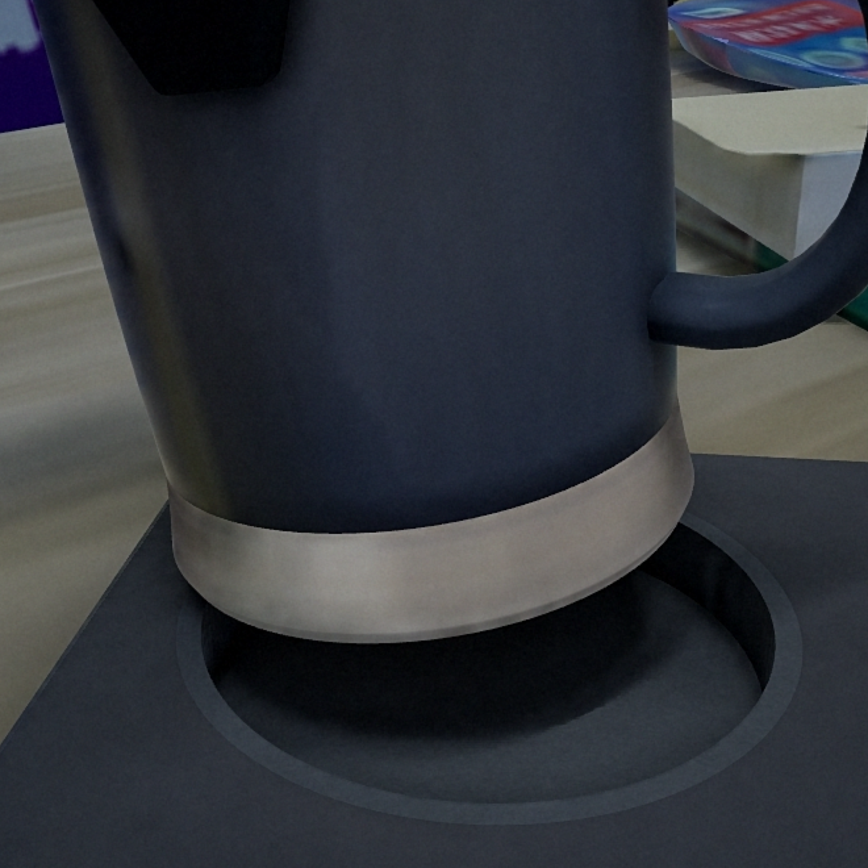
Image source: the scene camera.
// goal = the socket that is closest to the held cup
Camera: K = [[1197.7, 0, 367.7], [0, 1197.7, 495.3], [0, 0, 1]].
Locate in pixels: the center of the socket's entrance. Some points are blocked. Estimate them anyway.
[481, 608]

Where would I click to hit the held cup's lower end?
[429, 508]

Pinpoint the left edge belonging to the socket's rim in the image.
[204, 608]

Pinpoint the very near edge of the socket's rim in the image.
[489, 809]

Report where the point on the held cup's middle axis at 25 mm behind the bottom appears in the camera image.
[405, 364]

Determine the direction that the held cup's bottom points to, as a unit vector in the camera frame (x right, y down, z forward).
[0.17, 0.88, 0.44]

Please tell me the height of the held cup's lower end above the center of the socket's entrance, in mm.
6.6 mm

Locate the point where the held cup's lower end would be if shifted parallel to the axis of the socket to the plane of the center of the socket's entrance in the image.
[430, 542]

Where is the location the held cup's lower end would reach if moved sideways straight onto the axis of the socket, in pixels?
[481, 571]

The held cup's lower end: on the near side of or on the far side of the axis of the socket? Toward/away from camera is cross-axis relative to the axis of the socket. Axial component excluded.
Far side

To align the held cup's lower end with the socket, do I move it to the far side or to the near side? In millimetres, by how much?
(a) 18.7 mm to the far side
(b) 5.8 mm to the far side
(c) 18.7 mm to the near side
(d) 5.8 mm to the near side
c

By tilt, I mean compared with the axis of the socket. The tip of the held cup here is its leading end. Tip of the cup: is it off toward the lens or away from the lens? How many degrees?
Toward the lens, 2.1°

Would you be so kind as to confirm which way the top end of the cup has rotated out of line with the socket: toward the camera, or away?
Away
